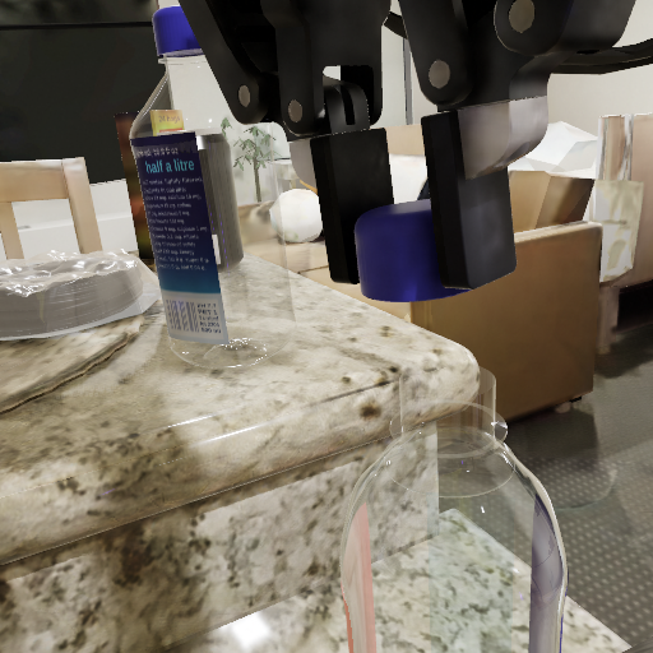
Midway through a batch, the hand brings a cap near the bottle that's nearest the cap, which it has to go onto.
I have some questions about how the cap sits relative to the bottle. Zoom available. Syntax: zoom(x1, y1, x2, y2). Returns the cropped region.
zoom(240, 160, 530, 450)
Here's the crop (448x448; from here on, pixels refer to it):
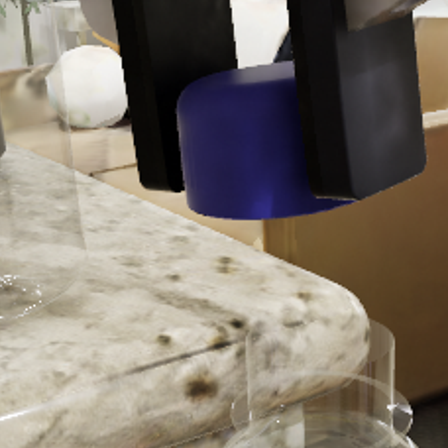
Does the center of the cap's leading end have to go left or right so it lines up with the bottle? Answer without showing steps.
right
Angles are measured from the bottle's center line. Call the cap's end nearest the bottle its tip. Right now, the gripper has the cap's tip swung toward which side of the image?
Right
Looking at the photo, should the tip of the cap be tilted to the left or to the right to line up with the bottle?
To the left.
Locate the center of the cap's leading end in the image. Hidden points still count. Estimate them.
(281,193)
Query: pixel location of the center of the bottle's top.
(318,338)
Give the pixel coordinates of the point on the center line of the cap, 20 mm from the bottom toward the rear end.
(268,72)
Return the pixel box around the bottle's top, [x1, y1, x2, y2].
[246, 310, 392, 368]
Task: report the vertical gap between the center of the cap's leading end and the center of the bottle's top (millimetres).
27 mm
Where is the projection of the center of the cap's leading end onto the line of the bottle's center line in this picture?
(315,189)
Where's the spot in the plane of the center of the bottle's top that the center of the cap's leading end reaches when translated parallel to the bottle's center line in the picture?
(286,343)
